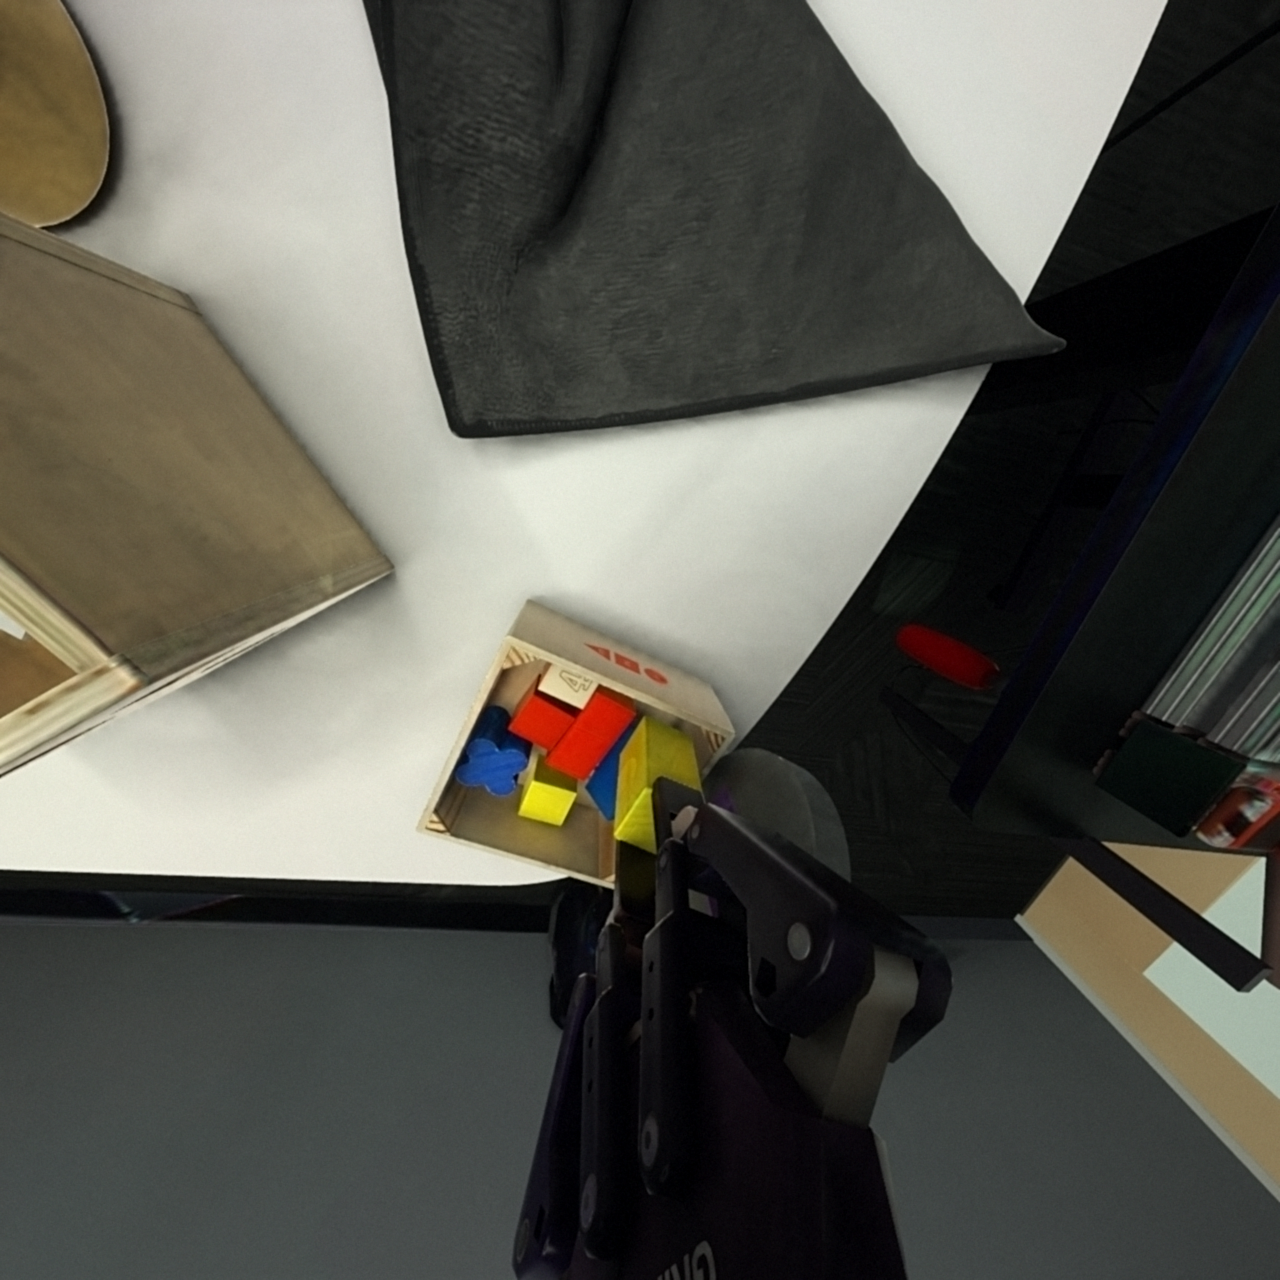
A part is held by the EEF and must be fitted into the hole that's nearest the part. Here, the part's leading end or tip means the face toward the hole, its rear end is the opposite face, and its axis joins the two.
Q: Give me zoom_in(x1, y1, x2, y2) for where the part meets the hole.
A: zoom_in(530, 700, 890, 1060)
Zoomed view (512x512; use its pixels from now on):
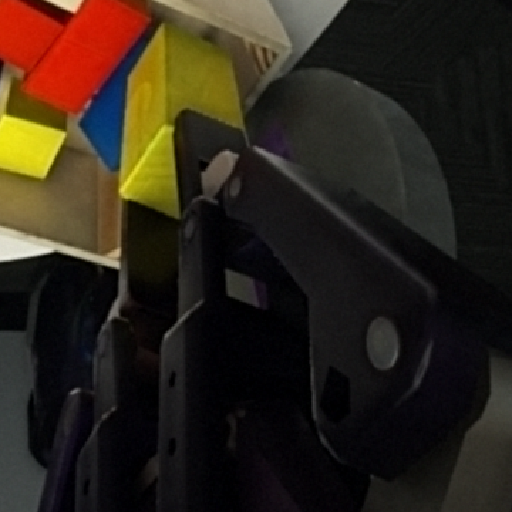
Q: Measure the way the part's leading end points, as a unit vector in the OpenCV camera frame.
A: [0.88, 0.45, 0.16]
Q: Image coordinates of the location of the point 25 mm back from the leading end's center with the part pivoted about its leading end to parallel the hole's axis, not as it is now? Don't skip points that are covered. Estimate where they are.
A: (155, 104)
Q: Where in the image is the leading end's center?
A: (218, 131)
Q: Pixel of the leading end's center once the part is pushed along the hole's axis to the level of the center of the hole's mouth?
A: (294, 163)
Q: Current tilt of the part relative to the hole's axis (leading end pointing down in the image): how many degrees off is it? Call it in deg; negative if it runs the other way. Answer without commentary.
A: 2
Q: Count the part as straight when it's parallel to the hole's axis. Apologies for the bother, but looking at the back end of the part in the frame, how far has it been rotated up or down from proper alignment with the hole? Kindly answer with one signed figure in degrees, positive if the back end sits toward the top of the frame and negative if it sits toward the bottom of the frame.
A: +2°
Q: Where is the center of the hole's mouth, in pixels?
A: (274, 225)
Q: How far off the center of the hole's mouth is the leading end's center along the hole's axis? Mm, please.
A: 33 mm
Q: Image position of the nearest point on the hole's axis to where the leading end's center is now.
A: (195, 194)
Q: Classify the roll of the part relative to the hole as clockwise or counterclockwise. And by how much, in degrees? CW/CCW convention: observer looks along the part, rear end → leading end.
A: 0°
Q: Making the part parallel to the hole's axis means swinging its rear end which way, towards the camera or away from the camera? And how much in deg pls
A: towards, 6°
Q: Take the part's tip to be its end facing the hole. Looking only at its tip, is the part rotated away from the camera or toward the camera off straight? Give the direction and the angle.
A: Toward the camera, 6°
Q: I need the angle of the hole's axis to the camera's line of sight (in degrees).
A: 54°
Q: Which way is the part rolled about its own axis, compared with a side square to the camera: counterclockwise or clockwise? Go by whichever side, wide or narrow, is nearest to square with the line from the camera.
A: clockwise
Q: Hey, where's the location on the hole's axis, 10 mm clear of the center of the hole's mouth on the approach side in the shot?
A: (251, 216)
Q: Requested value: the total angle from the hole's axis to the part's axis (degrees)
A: 7°
